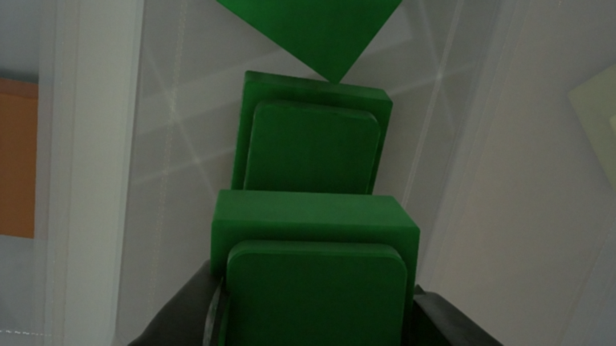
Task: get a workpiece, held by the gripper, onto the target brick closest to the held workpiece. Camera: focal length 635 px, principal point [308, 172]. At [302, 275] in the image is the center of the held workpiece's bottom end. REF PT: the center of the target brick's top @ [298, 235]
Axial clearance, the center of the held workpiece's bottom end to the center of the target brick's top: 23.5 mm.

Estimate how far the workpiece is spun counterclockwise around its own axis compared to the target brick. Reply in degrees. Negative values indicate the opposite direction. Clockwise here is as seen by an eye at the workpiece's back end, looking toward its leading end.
+5
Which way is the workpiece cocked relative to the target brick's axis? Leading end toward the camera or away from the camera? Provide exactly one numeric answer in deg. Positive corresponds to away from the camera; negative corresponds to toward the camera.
+11
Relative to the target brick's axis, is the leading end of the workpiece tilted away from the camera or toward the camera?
away
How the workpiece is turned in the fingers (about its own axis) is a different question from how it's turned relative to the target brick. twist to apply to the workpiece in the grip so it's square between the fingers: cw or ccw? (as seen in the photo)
cw
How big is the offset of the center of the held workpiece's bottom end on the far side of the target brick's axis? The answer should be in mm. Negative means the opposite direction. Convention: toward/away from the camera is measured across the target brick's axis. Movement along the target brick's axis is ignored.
-5.2
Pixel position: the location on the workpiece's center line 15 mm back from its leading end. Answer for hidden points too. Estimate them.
[309, 310]
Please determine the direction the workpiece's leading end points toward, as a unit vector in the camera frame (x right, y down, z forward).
[-0.08, -0.23, 0.97]
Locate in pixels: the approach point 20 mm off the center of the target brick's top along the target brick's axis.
[306, 287]
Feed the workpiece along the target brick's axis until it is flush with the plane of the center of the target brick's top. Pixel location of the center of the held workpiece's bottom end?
[293, 215]
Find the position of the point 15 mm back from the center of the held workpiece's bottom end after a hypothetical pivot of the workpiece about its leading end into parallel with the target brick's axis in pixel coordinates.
[310, 325]
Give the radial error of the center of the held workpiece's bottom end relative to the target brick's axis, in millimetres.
5.2
